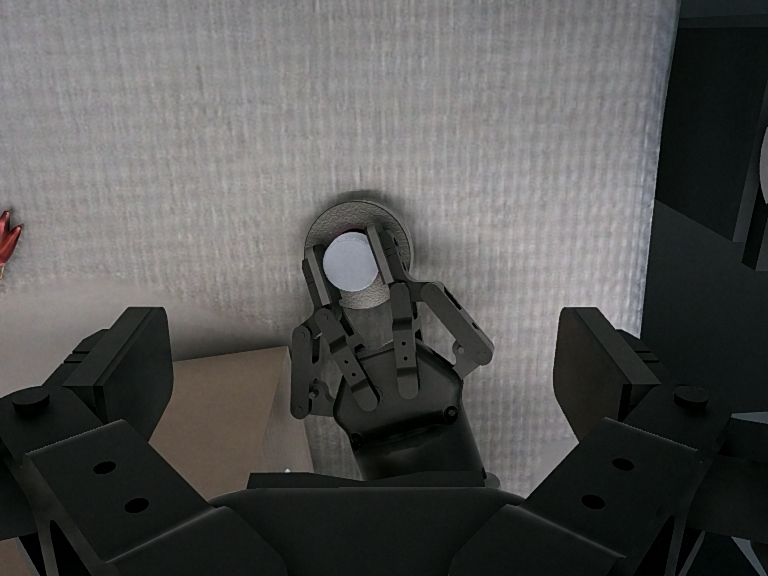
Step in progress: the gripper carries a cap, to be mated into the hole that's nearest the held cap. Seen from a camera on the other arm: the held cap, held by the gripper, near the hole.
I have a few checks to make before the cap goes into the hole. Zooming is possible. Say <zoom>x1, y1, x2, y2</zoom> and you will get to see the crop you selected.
<zoom>300, 200, 400, 300</zoom>
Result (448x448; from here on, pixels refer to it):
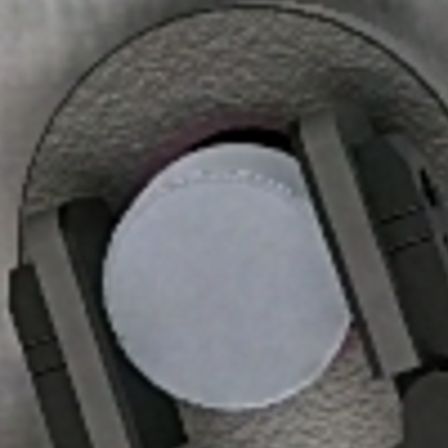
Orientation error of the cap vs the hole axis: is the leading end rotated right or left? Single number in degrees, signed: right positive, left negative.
-3
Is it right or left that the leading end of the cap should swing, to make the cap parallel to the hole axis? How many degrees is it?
Right, 3°
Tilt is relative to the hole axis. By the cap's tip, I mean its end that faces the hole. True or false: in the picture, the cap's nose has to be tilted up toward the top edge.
False
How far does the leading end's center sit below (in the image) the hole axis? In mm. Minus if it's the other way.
0.7
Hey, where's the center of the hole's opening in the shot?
[252, 251]
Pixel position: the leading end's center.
[245, 259]
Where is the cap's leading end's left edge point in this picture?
[126, 258]
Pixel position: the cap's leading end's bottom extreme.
[249, 374]
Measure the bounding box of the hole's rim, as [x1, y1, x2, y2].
[132, 127, 374, 374]
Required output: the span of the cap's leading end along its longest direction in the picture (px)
243 px
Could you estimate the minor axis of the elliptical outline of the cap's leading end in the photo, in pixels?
227 px
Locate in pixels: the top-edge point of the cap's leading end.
[240, 141]
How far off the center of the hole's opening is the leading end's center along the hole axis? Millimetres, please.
Can't tell exactly when looking along the axis: about 0 to 17 mm. A look from the side would help.
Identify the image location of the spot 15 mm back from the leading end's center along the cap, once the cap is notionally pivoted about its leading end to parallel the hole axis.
[220, 272]
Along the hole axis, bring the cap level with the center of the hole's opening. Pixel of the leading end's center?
[250, 256]
